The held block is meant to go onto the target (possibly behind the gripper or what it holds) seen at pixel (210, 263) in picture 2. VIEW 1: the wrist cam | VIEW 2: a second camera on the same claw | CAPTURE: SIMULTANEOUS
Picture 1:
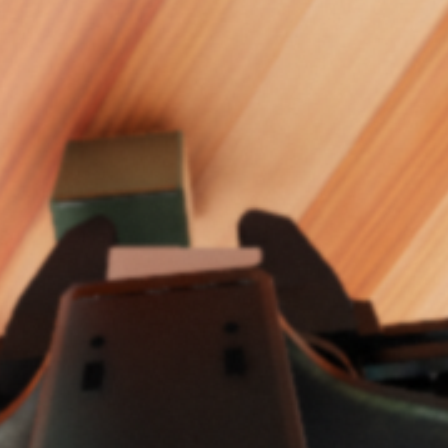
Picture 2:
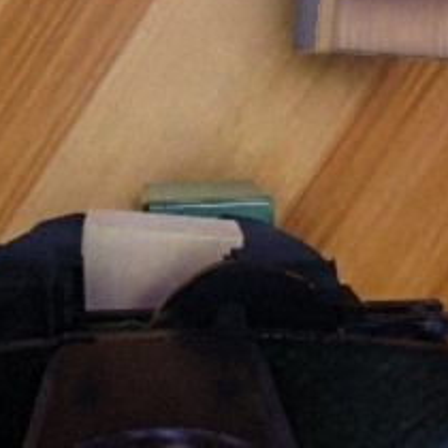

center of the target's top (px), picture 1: [123, 251]
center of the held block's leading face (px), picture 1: [182, 305]
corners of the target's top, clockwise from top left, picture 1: [46, 201], [184, 187], [196, 297], [66, 310]
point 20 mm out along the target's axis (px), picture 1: [118, 308]
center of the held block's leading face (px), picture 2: [155, 284]
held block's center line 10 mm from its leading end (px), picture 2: [155, 298]
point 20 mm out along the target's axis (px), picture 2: [220, 287]
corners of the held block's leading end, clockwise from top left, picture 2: [88, 205], [236, 219], [220, 361], [74, 349]
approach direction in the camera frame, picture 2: [-0.06, -0.09, 0.99]
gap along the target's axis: 20 mm
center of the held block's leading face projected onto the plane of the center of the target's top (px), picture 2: [153, 260]
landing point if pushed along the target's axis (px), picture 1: [182, 249]

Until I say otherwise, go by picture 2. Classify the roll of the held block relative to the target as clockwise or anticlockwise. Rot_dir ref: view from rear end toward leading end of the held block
clockwise

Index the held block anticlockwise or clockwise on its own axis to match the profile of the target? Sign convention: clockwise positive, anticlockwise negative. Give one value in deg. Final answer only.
-7.5

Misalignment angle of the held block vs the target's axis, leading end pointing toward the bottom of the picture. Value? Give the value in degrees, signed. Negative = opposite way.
0.5

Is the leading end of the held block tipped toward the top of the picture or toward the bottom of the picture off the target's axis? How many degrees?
0.5° down

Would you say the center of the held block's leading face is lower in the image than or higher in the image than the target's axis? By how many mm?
1 mm higher

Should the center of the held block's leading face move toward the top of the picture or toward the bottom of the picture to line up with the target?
down

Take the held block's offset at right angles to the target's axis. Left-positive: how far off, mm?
13 mm

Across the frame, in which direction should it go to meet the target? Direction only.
right
